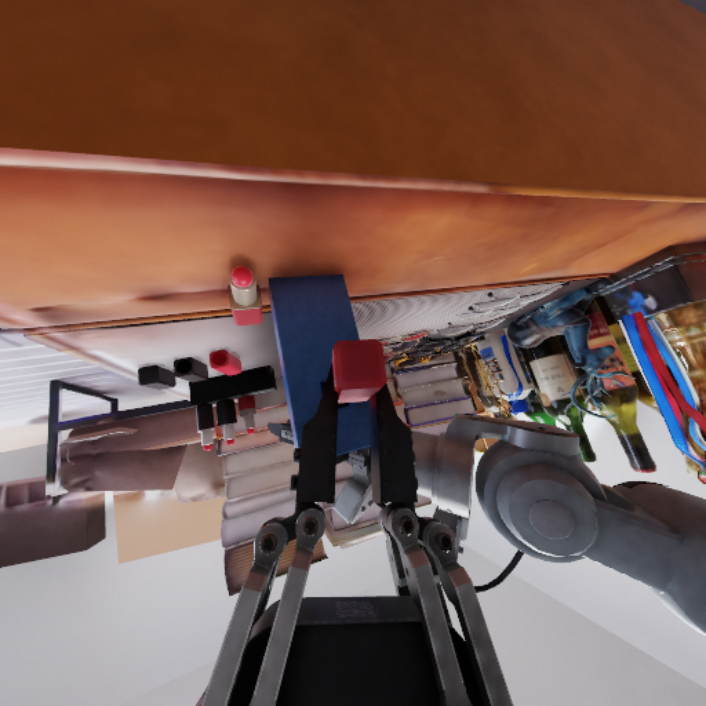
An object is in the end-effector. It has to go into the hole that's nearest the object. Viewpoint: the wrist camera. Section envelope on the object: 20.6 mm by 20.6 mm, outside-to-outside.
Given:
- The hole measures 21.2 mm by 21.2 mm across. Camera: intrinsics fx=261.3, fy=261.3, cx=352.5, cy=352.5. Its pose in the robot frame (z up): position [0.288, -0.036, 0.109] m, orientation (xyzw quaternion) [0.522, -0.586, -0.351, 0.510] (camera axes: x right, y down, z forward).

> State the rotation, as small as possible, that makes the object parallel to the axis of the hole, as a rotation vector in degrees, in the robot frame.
[-1, -2, -11]
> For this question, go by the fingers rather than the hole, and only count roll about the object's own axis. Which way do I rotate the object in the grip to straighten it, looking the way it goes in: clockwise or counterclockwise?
clockwise
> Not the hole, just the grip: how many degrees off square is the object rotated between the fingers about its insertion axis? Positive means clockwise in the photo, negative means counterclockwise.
-7°
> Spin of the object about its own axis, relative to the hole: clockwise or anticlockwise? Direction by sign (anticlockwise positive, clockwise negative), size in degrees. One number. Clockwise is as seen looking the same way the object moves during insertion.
-9
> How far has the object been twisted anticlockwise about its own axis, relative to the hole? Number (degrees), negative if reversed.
-9
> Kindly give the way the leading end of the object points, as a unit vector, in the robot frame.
[-1.00, 0.04, 0.04]
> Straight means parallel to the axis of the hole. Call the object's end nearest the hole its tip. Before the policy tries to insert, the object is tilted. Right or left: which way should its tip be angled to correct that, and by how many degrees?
Left, 11 degrees
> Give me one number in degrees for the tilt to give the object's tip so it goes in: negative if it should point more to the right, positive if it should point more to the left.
+11°
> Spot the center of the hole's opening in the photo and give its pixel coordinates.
[337, 391]
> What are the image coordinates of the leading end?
[350, 384]
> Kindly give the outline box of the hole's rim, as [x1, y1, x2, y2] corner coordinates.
[319, 373, 356, 411]
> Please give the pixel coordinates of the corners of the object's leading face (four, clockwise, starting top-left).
[330, 367], [366, 365], [369, 400], [333, 403]
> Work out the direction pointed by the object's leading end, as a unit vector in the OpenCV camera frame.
[-0.10, 0.30, 0.95]
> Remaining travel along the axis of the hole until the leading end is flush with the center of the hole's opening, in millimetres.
Unclear at this size: about 21 to 39 mm. A closer look would settle it.
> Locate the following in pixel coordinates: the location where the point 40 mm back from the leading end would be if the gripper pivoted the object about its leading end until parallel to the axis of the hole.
[375, 366]
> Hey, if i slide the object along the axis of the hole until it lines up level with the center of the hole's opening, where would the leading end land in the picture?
[338, 391]
